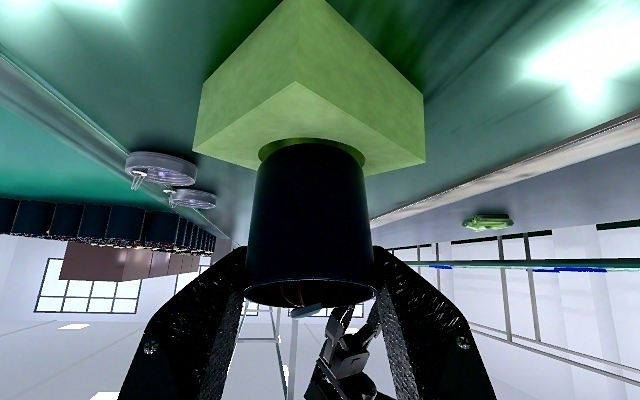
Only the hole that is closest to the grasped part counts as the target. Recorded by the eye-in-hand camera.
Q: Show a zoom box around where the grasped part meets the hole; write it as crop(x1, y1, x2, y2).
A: crop(130, 70, 440, 380)
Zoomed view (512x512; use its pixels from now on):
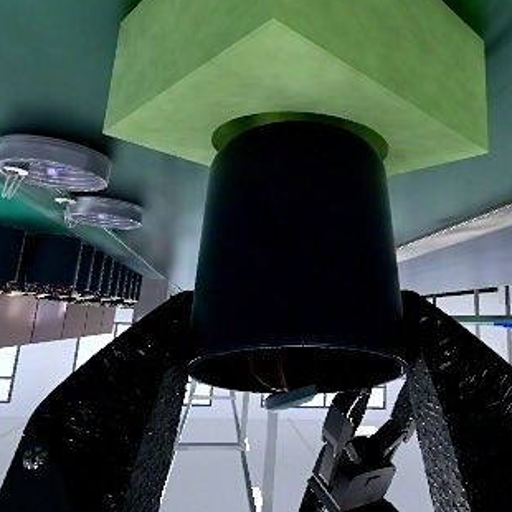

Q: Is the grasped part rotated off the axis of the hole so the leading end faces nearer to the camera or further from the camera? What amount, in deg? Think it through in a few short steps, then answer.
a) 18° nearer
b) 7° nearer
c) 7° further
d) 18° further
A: If it were straight, the grasped part would be seen about 72° from end-on
It's seen about 54° from end-on
Its back end leans 72 - 54 = 18° nearer to the camera, so its leading end points further from the camera
Final answer: d

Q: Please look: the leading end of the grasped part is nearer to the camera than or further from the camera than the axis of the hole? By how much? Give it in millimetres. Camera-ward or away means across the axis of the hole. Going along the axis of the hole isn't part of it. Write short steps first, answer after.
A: Leading end at [298, 177], hole at [300, 150]
Gap along the axis ≈ 10.2 mm
Pushed straight in, it lands at [299, 151]
Its miss has a component of 0.6 px further from the camera
Scale that way ≈ 0.99 px/mm
Offset = 0.6 / 0.99 = 0.6 mm
Final answer: 0.6 mm further

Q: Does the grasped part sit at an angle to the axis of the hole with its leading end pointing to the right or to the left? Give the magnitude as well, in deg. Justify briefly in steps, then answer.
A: Leading end at [298, 177]
50 mm back along its center line: [297, 311]
If it were straight, that would be at [289, 319]
The difference has a component of 7.2 px to the right
At about 3.12 px/mm, that's 7.2 / 3.12 = 2.3 mm
Its back end leans asin(2.3 / 50) = 3° that way, so its leading end points to the left
Final answer: 3° left

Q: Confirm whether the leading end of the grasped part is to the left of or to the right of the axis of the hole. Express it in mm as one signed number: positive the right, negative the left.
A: -0.2

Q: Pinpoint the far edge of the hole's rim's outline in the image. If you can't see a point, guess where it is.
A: [298, 177]

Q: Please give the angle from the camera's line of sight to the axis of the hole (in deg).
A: 69

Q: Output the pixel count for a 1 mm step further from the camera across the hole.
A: 1.0

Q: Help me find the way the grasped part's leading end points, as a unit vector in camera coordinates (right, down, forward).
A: [-0.02, -0.86, 0.52]

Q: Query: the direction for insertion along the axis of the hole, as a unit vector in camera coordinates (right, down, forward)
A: [0.05, -0.97, 0.23]
